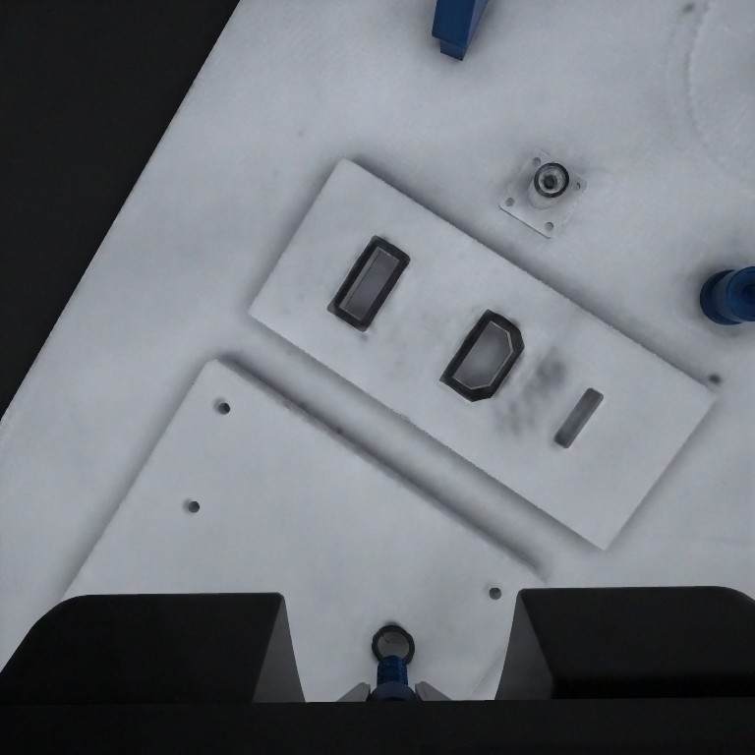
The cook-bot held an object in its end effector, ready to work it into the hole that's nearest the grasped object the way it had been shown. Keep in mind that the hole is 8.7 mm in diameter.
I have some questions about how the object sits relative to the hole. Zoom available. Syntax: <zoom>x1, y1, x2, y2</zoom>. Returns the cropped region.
<zoom>330, 610, 450, 730</zoom>
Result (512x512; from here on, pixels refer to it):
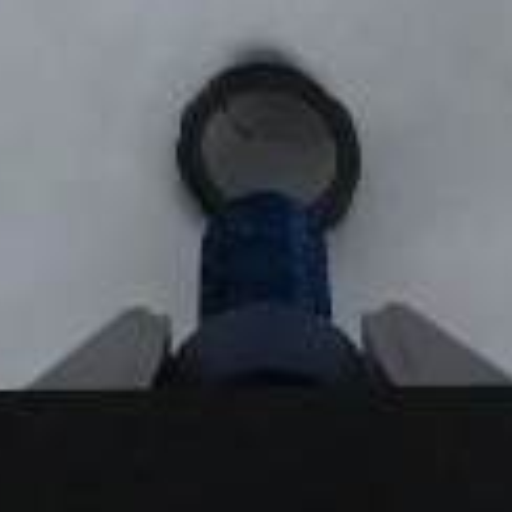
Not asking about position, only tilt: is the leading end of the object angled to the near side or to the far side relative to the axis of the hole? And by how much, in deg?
Far side, 6°
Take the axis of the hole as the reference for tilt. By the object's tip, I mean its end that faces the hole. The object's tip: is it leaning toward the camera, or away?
away
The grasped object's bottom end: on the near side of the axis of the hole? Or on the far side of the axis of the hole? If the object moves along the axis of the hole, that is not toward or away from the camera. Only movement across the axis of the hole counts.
Far side
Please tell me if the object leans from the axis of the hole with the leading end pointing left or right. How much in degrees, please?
Left, 5°
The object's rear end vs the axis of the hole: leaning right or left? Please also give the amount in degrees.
Right, 5°
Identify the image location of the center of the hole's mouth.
(269, 156)
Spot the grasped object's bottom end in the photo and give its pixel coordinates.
(263, 250)
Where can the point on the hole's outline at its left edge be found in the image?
(202, 140)
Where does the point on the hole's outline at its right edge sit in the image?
(335, 171)
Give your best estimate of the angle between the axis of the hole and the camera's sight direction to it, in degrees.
28°
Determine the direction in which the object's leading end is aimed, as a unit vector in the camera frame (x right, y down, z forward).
[0.01, 0.03, 1.00]
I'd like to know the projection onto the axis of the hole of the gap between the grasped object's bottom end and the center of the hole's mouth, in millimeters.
2.3 mm
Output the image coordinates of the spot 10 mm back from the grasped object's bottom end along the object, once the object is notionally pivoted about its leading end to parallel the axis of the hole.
(247, 339)
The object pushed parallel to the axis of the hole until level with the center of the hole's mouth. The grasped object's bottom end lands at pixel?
(266, 231)
